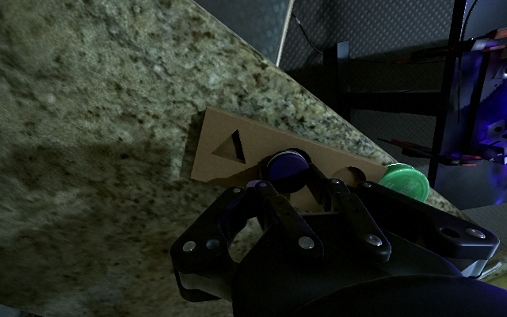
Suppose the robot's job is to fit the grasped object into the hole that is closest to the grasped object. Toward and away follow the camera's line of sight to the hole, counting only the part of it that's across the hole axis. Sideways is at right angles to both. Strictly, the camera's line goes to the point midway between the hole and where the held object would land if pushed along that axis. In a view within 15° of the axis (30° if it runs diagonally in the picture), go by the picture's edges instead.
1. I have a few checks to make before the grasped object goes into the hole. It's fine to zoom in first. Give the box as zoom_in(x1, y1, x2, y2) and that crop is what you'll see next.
zoom_in(240, 120, 340, 220)
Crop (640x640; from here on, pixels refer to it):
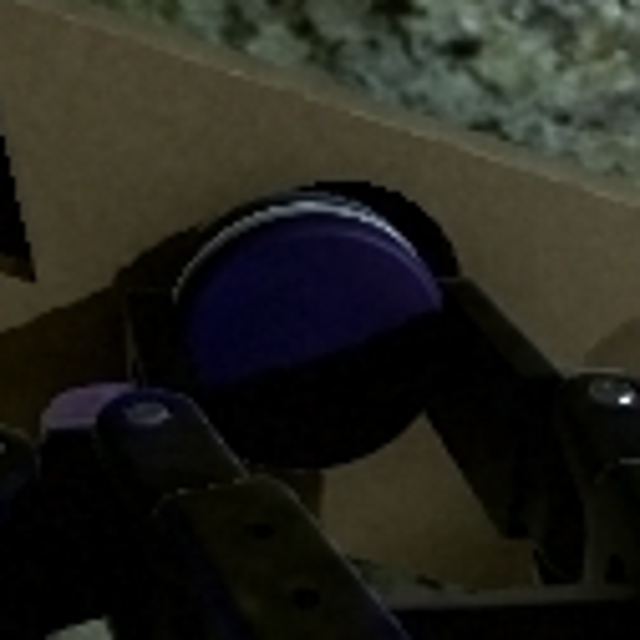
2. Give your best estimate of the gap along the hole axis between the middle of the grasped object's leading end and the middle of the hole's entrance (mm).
1 mm
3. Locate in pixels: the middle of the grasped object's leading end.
(291, 314)
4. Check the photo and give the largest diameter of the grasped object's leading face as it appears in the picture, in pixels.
264 px
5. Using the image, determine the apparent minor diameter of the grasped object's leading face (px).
234 px
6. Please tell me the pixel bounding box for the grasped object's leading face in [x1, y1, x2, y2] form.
[161, 190, 422, 427]
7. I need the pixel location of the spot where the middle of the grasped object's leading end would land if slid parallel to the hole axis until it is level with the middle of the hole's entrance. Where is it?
(291, 312)
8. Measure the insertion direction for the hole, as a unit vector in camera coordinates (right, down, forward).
[-0.02, -0.34, 0.94]
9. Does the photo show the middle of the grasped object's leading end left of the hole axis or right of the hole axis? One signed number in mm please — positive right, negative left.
-6
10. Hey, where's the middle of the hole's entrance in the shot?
(330, 307)
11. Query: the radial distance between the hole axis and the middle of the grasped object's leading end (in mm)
6 mm
